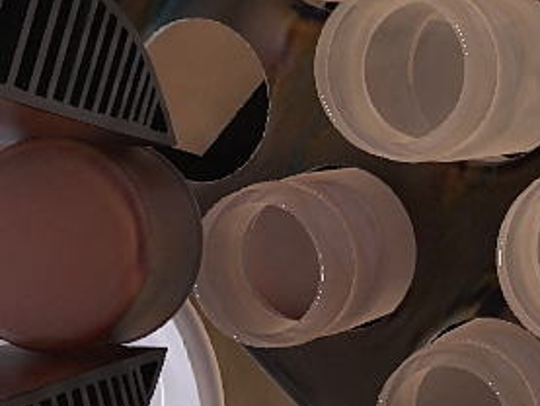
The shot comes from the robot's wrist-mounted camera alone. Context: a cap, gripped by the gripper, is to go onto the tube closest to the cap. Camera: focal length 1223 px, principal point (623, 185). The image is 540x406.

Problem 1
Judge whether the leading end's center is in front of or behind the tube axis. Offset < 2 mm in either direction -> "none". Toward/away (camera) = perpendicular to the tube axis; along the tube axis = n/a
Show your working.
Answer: Leading end at (106, 241), tube at (257, 269)
Gap along the axis ≈ 20.2 mm
Pushed straight on, it lands at (187, 227)
Its miss has a component of 59.3 px away from the viewer
Scale that way ≈ 5.41 px/mm
Offset = 59.3 / 5.41 = 11.0 mm
=> behind

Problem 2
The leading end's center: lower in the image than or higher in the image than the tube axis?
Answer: higher

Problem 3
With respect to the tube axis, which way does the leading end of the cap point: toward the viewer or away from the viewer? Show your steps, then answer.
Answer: Leading end at (106, 241)
10 mm back along its center line: (67, 243)
If it were straight, that would be at (58, 249)
The difference has a component of 8.7 px toward the viewer
At about 6.06 px/mm, that's 8.7 / 6.06 = 1.4 mm
Its rear end leans asin(1.4 / 10) = 8° that way, so its leading end points away from the viewer
=> away

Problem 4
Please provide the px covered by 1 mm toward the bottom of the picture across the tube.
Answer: 6.2

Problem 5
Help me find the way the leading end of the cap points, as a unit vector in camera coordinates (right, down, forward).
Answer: [0.12, 0.02, 0.99]

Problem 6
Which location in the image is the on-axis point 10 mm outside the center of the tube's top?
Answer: (222, 278)

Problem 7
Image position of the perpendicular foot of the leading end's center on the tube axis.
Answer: (182, 288)

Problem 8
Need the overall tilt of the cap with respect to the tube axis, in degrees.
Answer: 9 degrees

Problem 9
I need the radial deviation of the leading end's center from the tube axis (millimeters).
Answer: 14.2 mm
